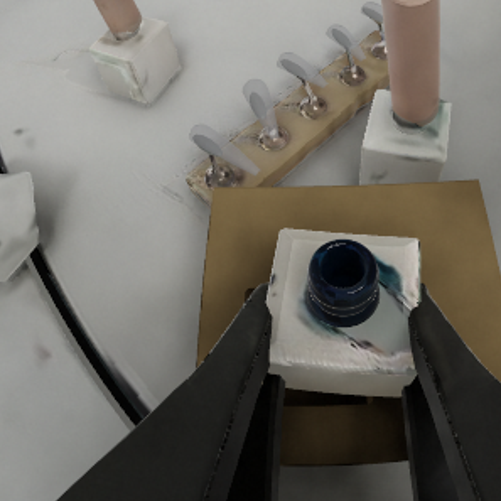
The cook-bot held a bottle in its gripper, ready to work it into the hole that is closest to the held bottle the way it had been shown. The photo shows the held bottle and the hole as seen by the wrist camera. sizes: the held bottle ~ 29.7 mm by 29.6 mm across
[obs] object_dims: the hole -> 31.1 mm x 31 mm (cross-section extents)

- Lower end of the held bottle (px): (344, 336)
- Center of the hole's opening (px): (305, 345)
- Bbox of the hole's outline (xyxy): [241, 286, 373, 404]
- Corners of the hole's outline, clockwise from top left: (245, 288), (364, 286), (373, 403), (241, 404)
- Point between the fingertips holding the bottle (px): (340, 302)
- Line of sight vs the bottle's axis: 17°
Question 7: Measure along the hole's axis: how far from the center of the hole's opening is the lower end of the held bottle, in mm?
Unclear from nearly end-on: roughly 0 to 4 mm. A look from the side would help.
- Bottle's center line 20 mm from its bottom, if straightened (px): (345, 316)
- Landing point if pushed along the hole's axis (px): (344, 338)
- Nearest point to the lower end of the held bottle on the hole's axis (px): (305, 344)
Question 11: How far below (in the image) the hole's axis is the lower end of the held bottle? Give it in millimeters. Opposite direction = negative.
-2
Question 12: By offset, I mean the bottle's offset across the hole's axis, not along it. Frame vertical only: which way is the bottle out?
Toward the top
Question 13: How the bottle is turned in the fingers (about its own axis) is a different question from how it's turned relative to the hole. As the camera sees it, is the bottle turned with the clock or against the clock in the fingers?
with
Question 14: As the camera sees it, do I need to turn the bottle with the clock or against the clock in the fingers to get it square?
against
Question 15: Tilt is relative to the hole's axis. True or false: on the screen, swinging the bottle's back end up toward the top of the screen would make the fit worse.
True
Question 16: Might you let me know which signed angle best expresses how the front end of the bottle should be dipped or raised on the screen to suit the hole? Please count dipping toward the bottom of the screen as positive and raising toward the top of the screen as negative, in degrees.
-5°
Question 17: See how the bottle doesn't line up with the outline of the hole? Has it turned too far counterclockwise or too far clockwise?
clockwise
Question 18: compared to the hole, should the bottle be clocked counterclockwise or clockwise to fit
counterclockwise
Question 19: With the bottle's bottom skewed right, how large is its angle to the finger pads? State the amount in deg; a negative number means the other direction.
0
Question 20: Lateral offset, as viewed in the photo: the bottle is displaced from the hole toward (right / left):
Right
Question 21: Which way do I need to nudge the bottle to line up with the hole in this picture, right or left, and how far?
Left, 10 mm
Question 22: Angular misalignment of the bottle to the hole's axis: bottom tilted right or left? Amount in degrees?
Right, 1°
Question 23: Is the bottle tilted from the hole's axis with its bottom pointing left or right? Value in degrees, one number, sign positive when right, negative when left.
1
